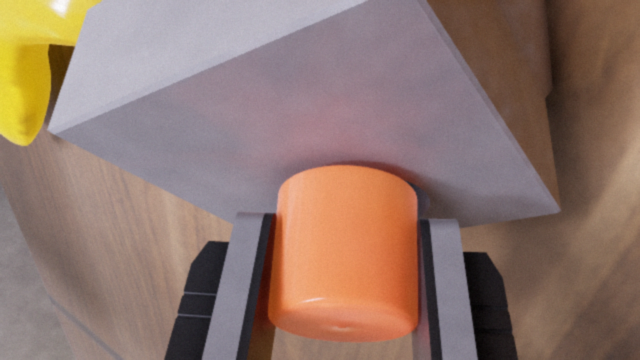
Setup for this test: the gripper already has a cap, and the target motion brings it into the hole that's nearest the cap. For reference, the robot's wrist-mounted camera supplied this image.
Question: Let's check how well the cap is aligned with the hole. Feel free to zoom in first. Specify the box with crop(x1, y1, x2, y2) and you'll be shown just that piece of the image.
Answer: crop(200, 50, 510, 360)
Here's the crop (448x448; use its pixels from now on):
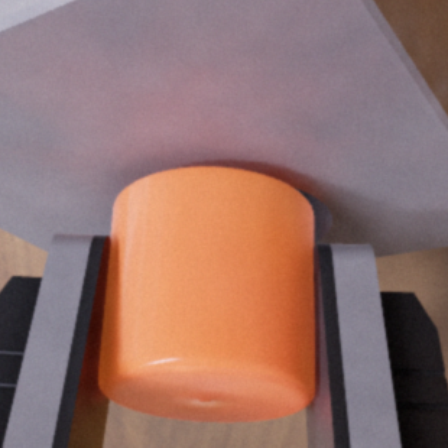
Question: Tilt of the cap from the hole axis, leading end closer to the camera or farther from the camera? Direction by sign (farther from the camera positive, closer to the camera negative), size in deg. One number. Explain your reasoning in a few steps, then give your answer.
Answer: If it were straight, the cap would be seen about 66° from end-on
It's seen about 63° from end-on
Its rear end leans 66 - 63 = 3° closer to the camera, so its leading end points farther from the camera
Answer: 3
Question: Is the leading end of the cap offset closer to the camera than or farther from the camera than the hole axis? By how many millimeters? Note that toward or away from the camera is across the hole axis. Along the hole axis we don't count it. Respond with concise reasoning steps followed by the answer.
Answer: Leading end at (212, 216), hole at (234, 222)
Gap along the axis ≈ 2.9 mm
Pushed straight in, it lands at (213, 197)
Its miss has a component of 23.5 px closer to the camera
Scale that way ≈ 2.94 px/mm
Offset = 23.5 / 2.94 = 8.0 mm
Answer: Closer, 8.0 mm
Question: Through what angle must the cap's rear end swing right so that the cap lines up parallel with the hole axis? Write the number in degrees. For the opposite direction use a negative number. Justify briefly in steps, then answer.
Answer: Leading end at (212, 216)
20 mm back along its center line: (206, 360)
If it were straight, that would be at (206, 362)
The difference has a component of 0.5 px right
At about 8.04 px/mm, that's 0.5 / 8.04 = 0.1 mm
Its rear end leans asin(0.1 / 20) = 0° that way
Answer: 0
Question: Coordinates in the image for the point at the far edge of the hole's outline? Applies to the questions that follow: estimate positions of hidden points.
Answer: (231, 257)
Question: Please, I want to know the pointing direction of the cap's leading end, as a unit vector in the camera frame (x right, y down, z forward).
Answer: [0.06, -0.87, 0.49]
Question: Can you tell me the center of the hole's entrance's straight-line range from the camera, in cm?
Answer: 11.5 cm
